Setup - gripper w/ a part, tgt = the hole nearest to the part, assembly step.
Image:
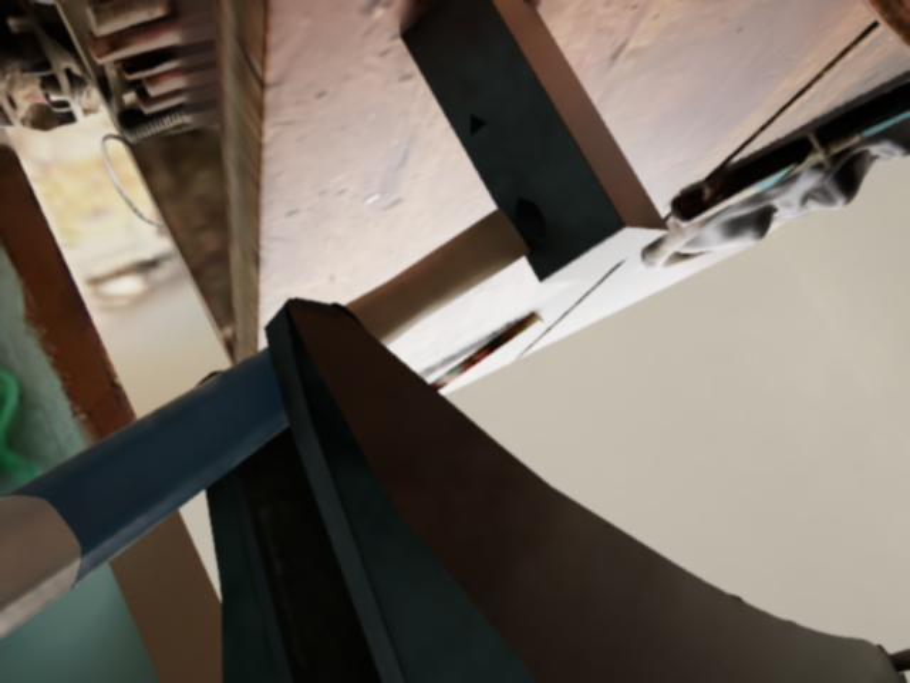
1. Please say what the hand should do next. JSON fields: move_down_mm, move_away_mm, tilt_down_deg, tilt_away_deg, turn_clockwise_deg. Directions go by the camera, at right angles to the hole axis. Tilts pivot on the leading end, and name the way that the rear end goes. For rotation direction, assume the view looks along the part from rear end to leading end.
{"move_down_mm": -2.6, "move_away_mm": -3.4, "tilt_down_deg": -11, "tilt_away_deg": 9, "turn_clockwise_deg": 0}
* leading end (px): [514, 229]
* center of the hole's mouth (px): [531, 219]
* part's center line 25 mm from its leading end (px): [483, 249]
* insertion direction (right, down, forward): [0.48, -0.10, 0.87]
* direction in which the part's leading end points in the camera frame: [0.34, -0.30, 0.89]
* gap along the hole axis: 1.8 mm
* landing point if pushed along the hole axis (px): [517, 229]
